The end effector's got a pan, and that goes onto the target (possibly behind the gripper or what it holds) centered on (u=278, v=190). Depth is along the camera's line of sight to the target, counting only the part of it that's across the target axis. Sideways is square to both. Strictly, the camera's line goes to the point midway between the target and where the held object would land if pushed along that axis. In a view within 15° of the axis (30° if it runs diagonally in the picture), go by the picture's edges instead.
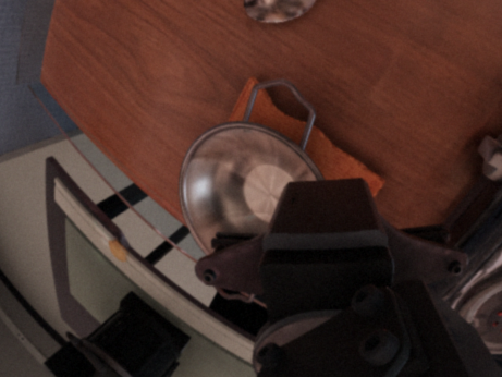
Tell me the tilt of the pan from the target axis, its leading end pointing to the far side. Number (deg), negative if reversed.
5
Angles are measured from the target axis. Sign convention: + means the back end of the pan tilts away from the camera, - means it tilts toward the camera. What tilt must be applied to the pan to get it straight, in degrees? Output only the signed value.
+5
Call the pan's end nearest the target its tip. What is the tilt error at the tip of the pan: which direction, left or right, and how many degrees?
Right, 7°
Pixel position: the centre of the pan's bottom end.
[271, 194]
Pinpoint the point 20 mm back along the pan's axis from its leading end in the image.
[256, 205]
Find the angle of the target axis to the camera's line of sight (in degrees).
35
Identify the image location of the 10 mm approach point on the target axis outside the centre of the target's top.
[272, 197]
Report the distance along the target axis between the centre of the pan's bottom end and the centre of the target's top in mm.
9.2 mm
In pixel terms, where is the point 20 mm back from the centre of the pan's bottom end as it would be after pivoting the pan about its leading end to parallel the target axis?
[258, 209]
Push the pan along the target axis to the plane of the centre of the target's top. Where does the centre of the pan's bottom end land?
[276, 188]
